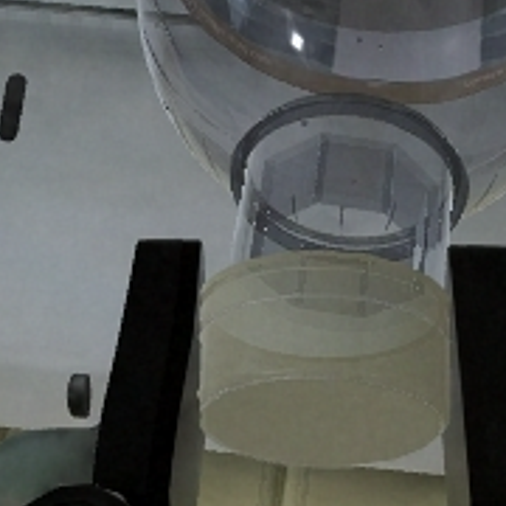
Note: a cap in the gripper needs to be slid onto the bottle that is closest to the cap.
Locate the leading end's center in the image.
[323, 310]
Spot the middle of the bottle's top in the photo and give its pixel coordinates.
[339, 258]
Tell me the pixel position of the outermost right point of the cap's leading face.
[452, 315]
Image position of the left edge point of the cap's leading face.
[194, 304]
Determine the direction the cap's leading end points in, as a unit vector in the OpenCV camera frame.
[0.04, -0.87, 0.50]
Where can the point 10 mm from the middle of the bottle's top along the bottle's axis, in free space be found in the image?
[331, 328]
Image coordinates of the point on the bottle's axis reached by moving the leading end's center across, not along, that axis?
[330, 334]
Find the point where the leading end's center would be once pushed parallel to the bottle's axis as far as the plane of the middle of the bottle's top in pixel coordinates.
[332, 233]
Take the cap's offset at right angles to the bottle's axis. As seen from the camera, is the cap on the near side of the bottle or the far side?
near
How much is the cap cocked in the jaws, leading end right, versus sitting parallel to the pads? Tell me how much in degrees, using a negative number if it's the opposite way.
0
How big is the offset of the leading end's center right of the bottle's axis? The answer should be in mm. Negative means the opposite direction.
-1
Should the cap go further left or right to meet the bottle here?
right
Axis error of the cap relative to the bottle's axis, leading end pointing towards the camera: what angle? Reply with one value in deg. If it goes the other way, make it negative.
+12
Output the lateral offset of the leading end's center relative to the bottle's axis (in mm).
4 mm
